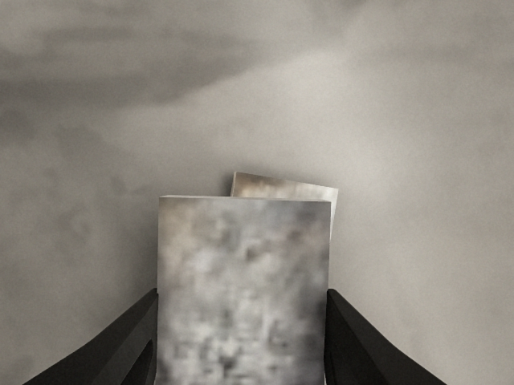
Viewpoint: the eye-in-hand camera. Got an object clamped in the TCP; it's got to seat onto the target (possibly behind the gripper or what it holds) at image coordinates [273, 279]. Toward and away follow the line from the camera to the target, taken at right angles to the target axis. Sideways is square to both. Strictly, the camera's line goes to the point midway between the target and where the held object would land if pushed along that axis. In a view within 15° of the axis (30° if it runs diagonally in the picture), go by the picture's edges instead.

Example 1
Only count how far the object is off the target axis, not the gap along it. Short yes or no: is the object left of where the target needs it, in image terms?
Yes
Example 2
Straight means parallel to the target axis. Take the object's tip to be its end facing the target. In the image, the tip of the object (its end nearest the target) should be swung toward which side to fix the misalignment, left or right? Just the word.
left
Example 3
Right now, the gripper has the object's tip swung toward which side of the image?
Right
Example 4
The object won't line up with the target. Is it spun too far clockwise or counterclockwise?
It's spun 8° too far counterclockwise.
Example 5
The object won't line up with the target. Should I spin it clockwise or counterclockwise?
Spin it 8° clockwise.
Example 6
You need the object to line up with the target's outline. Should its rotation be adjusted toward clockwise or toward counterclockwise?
It should be adjusted toward clockwise.
